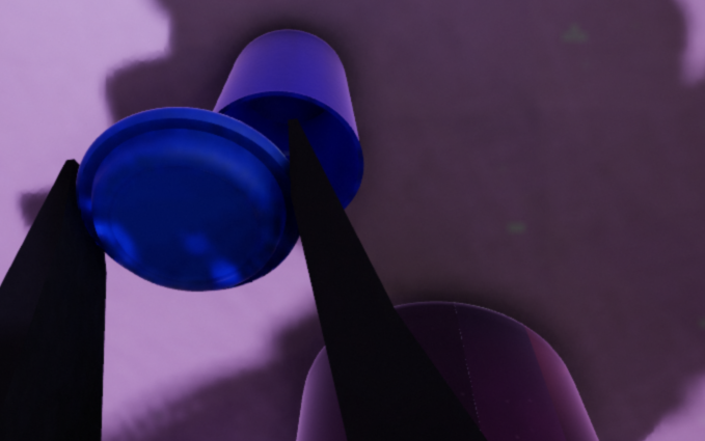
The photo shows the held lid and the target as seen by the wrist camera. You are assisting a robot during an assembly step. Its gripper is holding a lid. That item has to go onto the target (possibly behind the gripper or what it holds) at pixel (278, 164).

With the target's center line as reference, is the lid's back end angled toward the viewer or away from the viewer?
away
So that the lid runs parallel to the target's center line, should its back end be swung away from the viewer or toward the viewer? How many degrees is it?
4° toward
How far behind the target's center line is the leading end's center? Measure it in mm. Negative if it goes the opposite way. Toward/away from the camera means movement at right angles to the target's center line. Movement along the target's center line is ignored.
-1.3
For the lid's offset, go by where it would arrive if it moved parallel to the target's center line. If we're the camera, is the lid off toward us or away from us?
toward us
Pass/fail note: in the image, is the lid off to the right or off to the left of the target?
Off to the left
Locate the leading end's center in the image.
(189, 199)
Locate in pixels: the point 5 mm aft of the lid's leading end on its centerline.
(185, 218)
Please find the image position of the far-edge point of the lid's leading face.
(177, 279)
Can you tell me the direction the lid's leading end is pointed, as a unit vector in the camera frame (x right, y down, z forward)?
[0.15, -0.55, 0.82]
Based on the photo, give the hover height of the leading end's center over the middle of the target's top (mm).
17.5
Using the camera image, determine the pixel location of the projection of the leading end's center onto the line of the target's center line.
(272, 221)
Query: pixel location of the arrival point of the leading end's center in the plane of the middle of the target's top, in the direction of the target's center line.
(204, 144)
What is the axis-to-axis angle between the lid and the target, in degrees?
4
